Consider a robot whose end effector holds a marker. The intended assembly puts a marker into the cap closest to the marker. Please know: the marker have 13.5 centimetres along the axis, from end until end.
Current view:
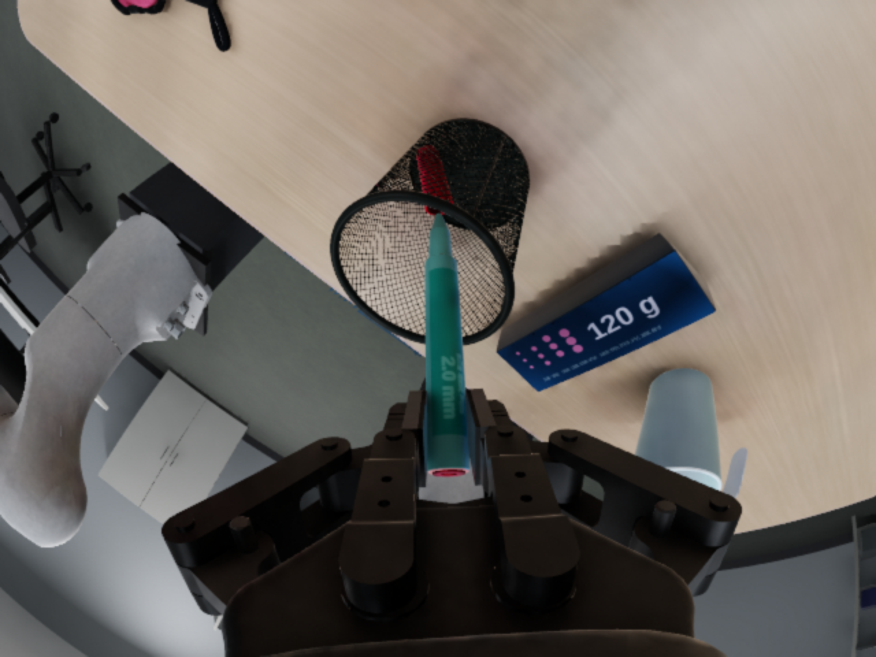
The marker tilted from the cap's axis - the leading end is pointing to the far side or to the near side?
far side
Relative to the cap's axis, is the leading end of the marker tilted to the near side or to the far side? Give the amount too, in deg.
far side, 13°
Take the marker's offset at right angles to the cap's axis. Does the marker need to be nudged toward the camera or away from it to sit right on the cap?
Away from it
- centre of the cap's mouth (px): (439, 207)
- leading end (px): (438, 214)
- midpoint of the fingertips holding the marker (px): (447, 419)
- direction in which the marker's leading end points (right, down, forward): [-0.03, -0.86, 0.50]
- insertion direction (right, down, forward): [-0.17, -0.93, 0.31]
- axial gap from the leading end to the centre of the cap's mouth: 7.8 mm
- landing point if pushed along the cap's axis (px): (436, 203)
